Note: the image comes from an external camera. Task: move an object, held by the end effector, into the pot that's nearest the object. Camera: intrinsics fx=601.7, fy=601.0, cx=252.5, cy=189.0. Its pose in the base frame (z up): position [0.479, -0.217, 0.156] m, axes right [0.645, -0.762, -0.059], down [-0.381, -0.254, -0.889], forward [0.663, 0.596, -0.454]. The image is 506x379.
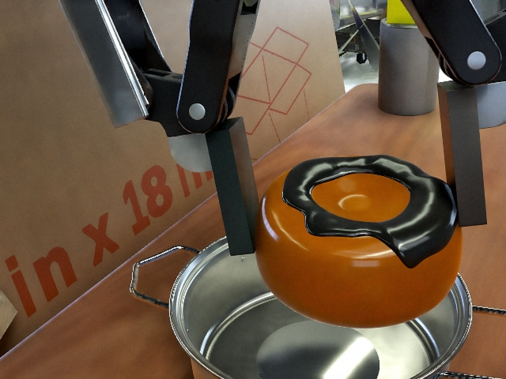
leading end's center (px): x=354, y=265
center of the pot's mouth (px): x=316, y=288
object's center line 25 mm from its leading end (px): x=357, y=196
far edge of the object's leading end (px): x=352, y=214
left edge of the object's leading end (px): x=262, y=262
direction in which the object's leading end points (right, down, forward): [0.06, 0.85, 0.52]
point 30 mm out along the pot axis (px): x=315, y=211
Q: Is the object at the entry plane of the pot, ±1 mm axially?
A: no
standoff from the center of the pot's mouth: 16 mm
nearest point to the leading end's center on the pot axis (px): x=315, y=249
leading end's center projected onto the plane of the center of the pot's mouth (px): x=353, y=306
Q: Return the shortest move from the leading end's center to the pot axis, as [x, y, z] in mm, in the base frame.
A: [0.6, 14.9, 0.0]
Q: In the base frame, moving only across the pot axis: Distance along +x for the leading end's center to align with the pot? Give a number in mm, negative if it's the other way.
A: 1
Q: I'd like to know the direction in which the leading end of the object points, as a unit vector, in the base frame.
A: [0.05, 0.05, -1.00]
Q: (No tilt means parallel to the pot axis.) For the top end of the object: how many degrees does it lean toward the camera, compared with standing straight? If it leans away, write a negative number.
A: +4.1°
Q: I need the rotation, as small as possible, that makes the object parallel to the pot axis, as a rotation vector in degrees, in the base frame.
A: [-3, 3, 0]
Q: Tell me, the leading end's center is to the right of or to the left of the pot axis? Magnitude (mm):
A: right, 12 mm
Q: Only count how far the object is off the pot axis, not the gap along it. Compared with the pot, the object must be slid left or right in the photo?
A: Left
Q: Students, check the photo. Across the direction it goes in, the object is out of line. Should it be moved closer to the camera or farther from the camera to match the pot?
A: Farther
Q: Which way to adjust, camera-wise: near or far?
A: Far.
